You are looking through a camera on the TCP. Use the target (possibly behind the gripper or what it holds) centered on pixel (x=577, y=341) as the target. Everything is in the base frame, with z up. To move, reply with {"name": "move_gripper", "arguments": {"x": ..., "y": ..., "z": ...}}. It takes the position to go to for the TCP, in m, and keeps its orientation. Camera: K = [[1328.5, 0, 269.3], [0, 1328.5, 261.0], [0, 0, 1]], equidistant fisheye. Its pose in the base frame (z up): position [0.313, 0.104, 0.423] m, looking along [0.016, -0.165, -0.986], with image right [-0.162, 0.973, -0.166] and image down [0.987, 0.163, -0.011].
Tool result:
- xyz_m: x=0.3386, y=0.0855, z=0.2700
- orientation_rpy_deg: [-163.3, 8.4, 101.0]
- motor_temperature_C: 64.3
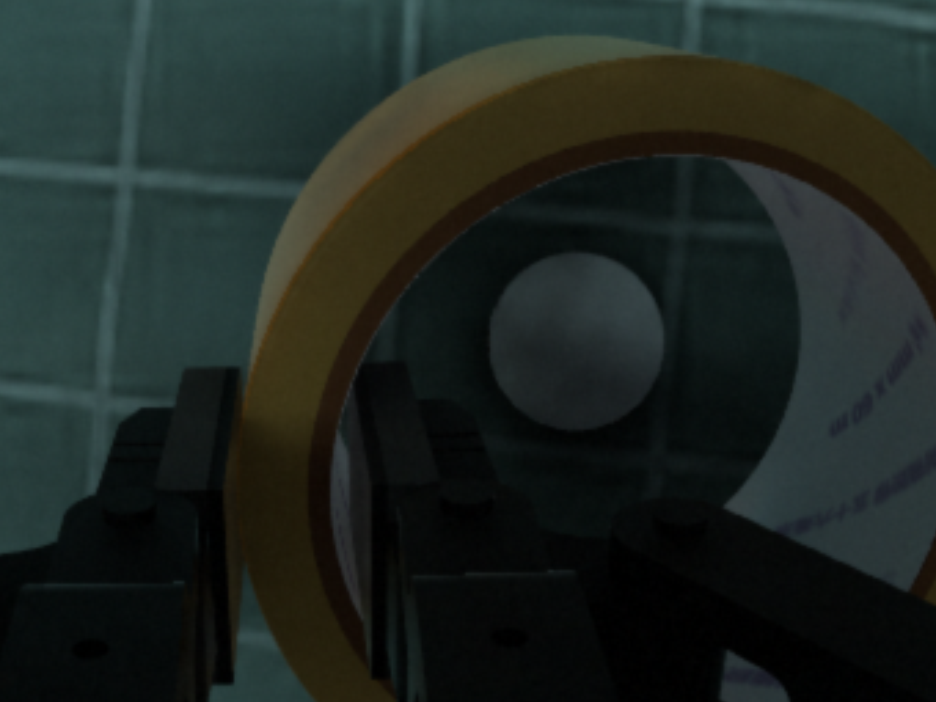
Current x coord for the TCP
0.3386
